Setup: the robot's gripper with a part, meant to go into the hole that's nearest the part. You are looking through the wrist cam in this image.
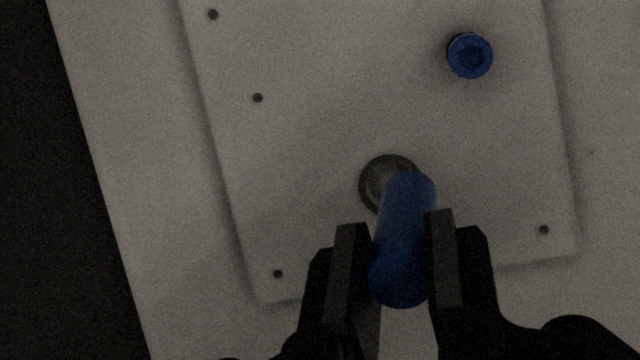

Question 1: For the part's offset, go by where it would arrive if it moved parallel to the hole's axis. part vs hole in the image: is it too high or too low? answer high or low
high

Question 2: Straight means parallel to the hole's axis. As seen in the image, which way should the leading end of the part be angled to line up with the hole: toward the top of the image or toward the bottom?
bottom

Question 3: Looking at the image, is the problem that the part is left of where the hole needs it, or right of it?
It's right of it.

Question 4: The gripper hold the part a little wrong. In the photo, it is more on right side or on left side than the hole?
Right side

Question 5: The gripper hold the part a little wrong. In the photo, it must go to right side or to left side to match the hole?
Left side
